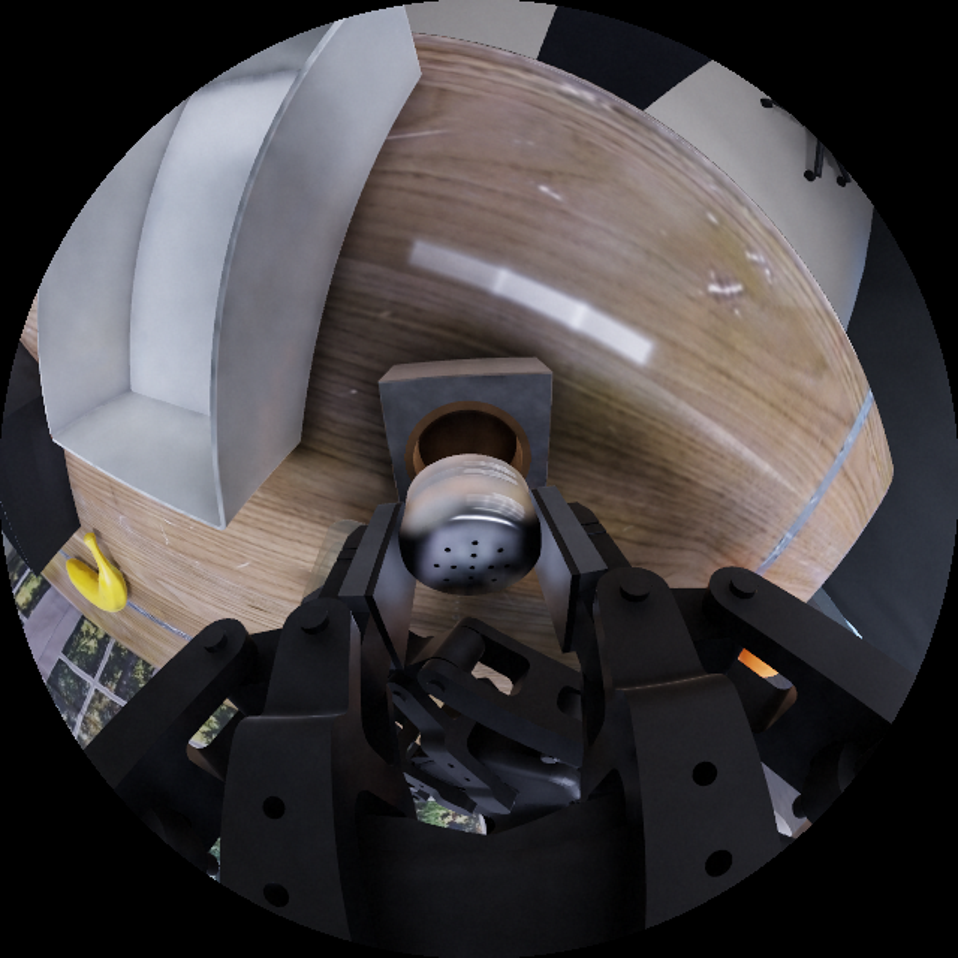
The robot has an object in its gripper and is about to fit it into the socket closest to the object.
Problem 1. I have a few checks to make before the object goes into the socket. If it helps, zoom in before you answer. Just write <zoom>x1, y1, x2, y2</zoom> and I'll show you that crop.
<zoom>330, 390, 570, 630</zoom>
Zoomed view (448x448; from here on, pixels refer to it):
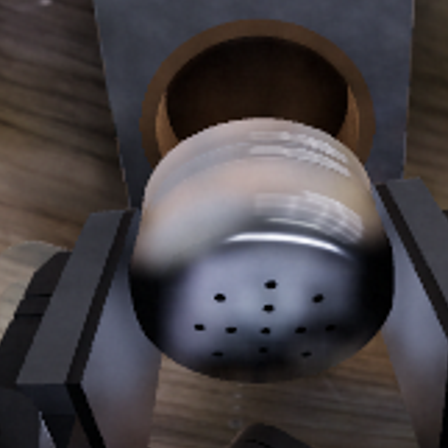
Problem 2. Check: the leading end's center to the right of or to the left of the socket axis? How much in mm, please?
0 mm
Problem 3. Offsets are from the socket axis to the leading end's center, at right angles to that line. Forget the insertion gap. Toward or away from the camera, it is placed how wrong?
Too far away from the camera
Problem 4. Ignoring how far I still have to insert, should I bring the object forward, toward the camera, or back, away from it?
I should bring it forward.
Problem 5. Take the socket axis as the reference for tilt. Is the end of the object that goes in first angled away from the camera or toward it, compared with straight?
toward
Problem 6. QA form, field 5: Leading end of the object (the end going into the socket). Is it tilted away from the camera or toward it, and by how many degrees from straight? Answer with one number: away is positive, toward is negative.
-7°
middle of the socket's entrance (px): (257, 132)
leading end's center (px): (258, 214)
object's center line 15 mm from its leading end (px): (263, 294)
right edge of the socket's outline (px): (358, 130)
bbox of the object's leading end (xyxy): [143, 118, 372, 289]
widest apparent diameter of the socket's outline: 202 px
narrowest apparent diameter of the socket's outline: 179 px
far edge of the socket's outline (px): (260, 216)
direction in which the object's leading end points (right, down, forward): [-0.07, -0.62, 0.79]
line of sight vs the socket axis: 28°
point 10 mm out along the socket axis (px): (258, 162)
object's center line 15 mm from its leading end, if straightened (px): (260, 284)
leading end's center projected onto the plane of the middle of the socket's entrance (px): (256, 141)
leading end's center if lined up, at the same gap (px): (259, 205)
